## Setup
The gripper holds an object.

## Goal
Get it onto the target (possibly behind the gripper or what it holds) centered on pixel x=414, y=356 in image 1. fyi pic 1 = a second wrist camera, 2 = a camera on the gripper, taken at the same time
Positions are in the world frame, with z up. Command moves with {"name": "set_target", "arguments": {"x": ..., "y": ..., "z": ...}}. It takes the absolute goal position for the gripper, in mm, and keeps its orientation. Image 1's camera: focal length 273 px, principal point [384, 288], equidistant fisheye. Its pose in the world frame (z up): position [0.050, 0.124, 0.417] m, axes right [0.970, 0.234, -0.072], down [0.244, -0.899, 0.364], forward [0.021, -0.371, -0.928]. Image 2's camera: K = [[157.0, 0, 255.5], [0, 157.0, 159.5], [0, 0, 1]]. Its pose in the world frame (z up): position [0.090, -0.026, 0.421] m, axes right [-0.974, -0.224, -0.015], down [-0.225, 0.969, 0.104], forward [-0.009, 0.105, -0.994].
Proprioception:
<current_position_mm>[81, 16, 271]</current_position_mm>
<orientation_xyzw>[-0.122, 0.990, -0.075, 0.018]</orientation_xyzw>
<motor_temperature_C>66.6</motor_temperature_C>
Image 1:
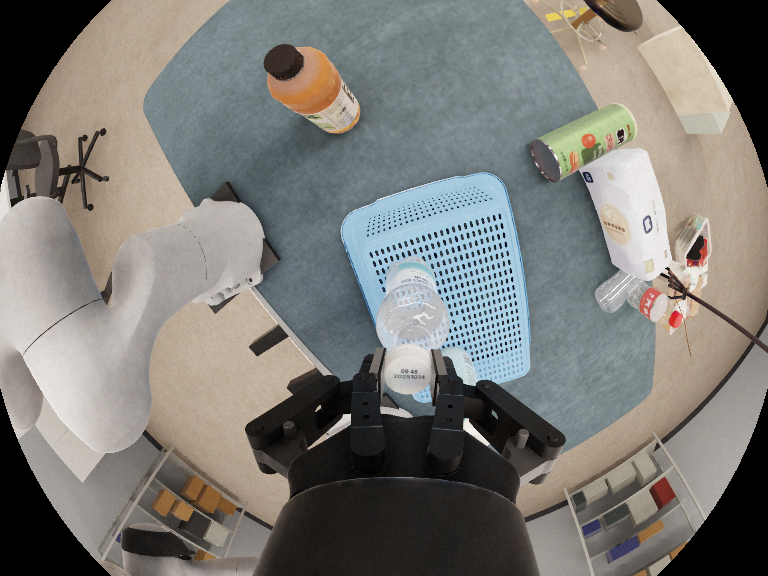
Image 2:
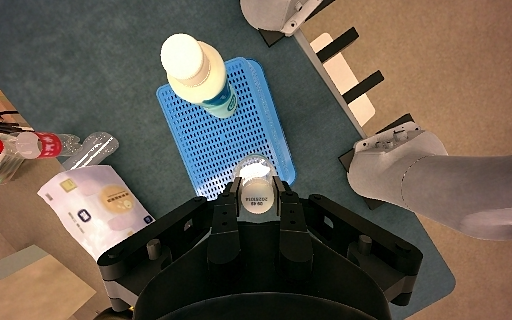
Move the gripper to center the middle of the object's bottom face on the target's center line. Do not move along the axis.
{"name": "set_target", "arguments": {"x": 85, "y": 17, "z": 271}}
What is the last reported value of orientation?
[-0.122, 0.990, -0.075, 0.018]
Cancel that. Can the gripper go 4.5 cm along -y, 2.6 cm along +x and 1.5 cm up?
{"name": "set_target", "arguments": {"x": 107, "y": -29, "z": 286}}
